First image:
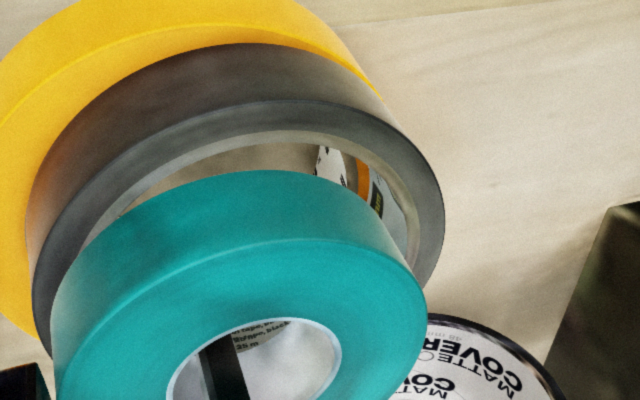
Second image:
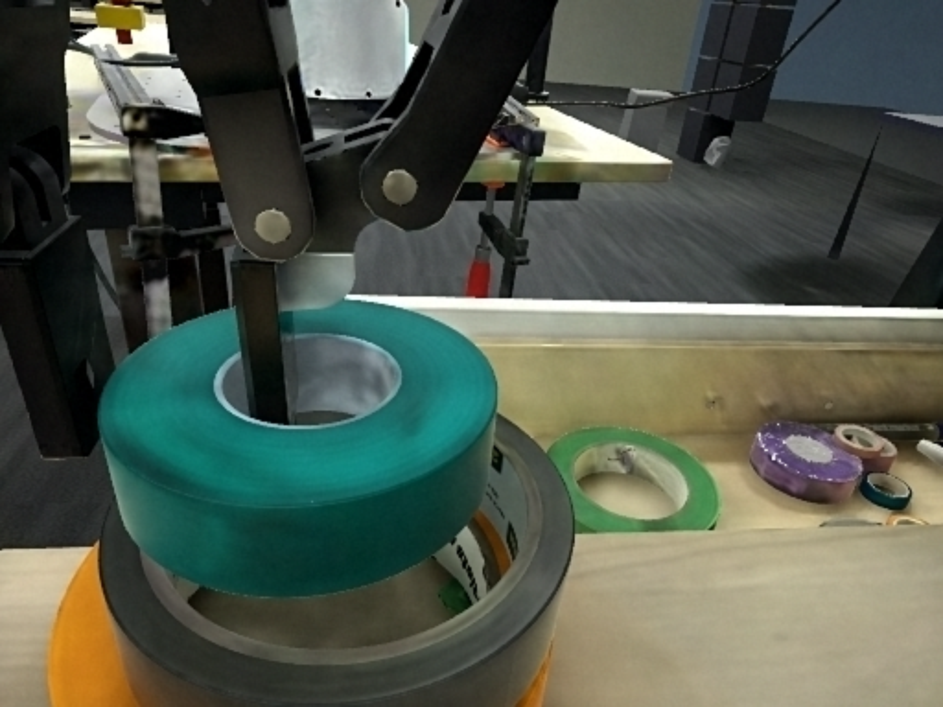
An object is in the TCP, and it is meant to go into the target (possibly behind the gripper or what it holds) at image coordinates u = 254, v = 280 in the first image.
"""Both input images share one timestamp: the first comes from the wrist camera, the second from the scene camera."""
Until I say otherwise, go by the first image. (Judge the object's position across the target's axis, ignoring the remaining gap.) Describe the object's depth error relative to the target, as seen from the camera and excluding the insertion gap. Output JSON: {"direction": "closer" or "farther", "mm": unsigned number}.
{"direction": "closer", "mm": 4}
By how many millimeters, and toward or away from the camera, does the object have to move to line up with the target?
4 mm away from the camera.
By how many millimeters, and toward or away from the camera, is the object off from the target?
4 mm toward the camera.
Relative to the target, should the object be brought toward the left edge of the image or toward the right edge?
It should be brought toward the right edge.
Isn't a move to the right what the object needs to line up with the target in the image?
Yes
